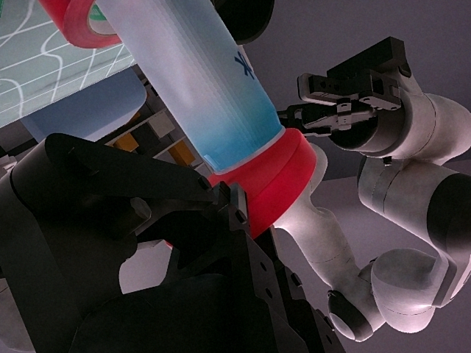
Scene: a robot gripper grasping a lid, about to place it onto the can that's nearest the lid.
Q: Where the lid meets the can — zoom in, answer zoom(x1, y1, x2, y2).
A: zoom(90, 60, 340, 310)
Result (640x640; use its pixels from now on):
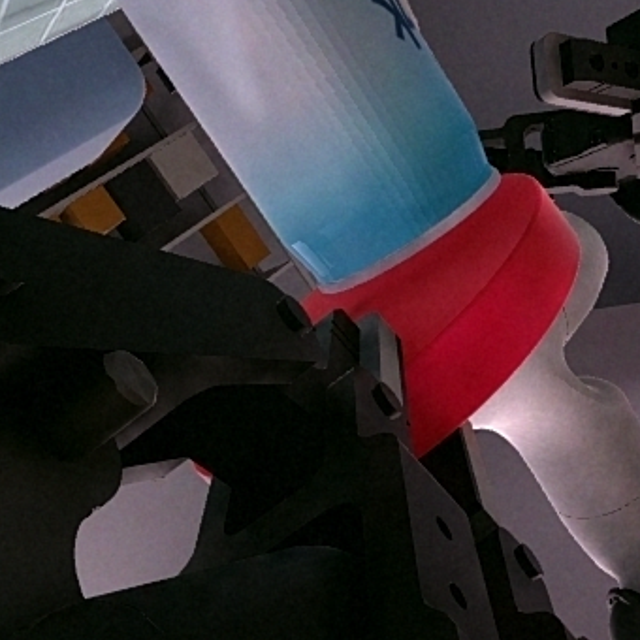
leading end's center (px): [356, 310]
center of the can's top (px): [409, 233]
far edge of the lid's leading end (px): [338, 268]
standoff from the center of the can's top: 6.2 mm
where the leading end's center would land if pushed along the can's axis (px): [341, 288]
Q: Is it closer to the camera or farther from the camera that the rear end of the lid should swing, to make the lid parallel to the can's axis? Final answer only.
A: closer
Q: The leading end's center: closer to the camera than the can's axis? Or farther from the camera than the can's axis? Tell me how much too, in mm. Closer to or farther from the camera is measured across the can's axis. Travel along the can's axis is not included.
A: Hard to tell from this view: somewhere between 15.0 mm closer and 4.0 mm closer. I'd look again from closer, or from another side.
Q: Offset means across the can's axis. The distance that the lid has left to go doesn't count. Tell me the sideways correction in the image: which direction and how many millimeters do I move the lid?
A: Right, 19.8 mm
